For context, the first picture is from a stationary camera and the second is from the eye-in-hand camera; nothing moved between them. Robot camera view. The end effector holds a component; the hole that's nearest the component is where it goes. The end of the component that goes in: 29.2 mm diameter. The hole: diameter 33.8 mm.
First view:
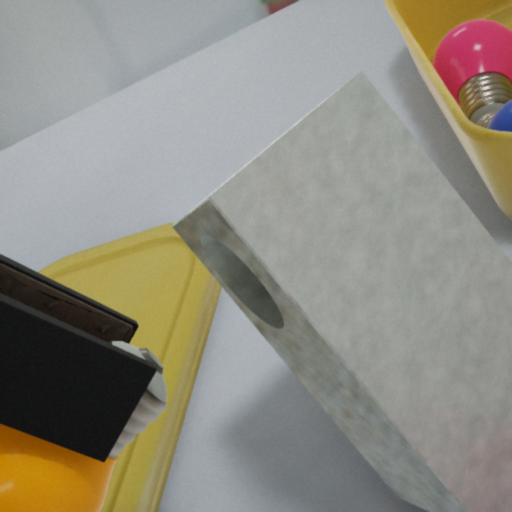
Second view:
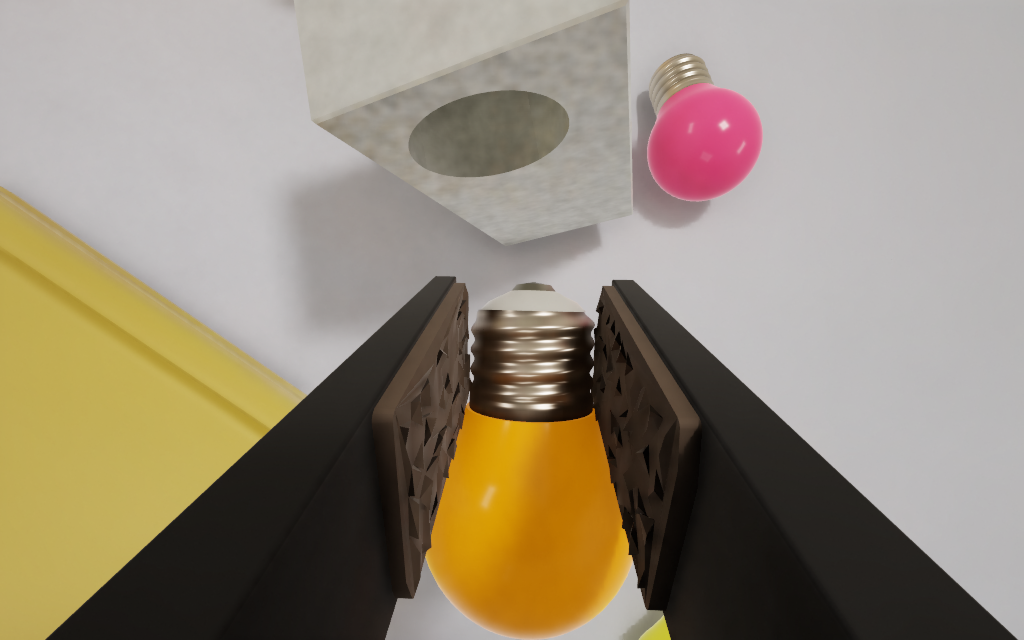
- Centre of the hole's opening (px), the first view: (241, 282)
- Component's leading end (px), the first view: (156, 356)
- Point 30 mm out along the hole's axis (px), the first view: (159, 354)
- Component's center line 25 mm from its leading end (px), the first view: (84, 421)
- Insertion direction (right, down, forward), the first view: [0.73, -0.63, 0.26]
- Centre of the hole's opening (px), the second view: (489, 141)
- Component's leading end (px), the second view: (533, 282)
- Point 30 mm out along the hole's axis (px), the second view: (514, 280)
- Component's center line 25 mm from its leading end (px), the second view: (530, 405)
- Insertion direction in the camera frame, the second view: [-0.17, -0.98, 0.07]
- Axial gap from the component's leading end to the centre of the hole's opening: 31 mm
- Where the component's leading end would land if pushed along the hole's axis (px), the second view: (507, 134)
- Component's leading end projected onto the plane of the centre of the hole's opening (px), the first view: (243, 279)
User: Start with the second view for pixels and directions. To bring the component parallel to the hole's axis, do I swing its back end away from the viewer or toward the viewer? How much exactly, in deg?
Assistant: 5 degrees toward
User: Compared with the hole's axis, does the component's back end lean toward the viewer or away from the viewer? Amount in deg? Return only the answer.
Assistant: 5 degrees away
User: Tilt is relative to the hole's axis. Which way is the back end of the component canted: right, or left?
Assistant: It's canted left.
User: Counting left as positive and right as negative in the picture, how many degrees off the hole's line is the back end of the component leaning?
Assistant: 12°
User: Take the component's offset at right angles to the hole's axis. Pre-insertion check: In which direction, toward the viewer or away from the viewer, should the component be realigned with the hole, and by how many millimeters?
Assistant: Away from the viewer, 2 mm
